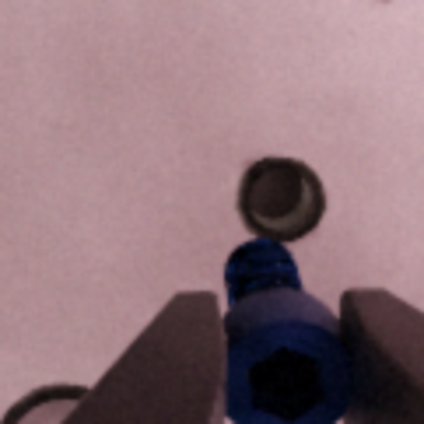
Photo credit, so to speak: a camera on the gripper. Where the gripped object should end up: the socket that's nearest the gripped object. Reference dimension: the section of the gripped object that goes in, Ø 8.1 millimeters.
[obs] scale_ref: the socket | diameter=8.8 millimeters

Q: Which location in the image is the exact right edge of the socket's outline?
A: (311, 200)
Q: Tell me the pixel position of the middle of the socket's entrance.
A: (280, 200)
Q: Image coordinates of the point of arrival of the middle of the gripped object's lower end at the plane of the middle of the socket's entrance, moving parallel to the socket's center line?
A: (236, 213)
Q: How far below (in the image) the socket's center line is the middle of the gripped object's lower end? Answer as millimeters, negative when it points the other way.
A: 2.0
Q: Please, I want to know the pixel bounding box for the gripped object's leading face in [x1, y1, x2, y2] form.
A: [223, 236, 296, 303]
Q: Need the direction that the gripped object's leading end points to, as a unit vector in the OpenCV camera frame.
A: [0.02, -0.34, 0.94]
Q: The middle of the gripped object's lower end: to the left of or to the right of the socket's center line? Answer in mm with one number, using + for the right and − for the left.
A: -6.2
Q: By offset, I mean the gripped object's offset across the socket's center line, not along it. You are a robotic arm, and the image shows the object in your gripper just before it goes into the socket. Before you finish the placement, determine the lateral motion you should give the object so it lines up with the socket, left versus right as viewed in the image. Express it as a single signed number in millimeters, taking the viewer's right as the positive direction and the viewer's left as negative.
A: +6.2 mm
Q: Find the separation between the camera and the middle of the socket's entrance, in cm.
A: 16.3 cm
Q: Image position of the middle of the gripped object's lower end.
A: (259, 270)
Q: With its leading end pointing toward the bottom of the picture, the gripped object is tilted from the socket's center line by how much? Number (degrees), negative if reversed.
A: -8
